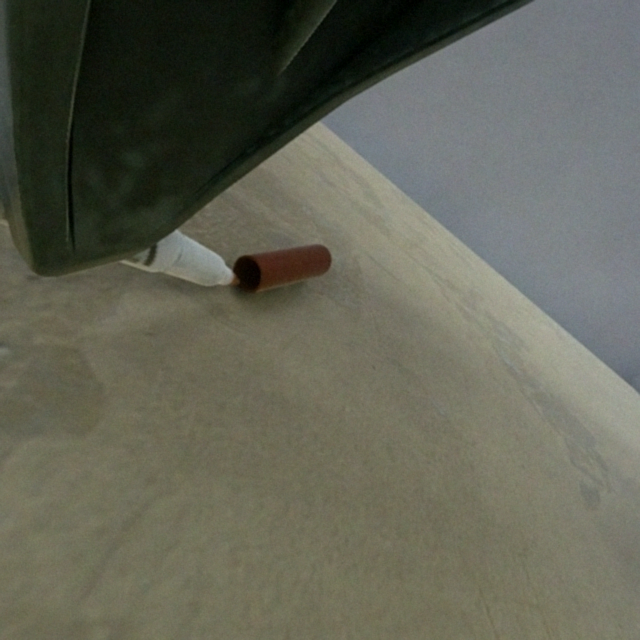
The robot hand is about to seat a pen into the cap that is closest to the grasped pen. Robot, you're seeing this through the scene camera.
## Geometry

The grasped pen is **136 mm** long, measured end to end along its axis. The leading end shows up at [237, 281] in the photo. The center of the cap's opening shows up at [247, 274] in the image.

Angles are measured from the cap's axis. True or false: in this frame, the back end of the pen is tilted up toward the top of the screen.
True

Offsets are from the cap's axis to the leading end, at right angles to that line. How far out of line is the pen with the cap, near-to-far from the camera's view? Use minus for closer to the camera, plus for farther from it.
+1 mm

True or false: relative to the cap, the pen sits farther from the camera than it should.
True

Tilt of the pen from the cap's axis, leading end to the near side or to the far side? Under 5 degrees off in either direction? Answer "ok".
far side

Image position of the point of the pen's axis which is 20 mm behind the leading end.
[201, 265]

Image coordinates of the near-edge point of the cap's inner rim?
[260, 271]

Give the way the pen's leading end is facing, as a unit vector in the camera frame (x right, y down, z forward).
[0.21, 0.09, 0.97]

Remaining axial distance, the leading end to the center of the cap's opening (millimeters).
4 mm

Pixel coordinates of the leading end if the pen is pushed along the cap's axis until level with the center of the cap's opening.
[246, 280]
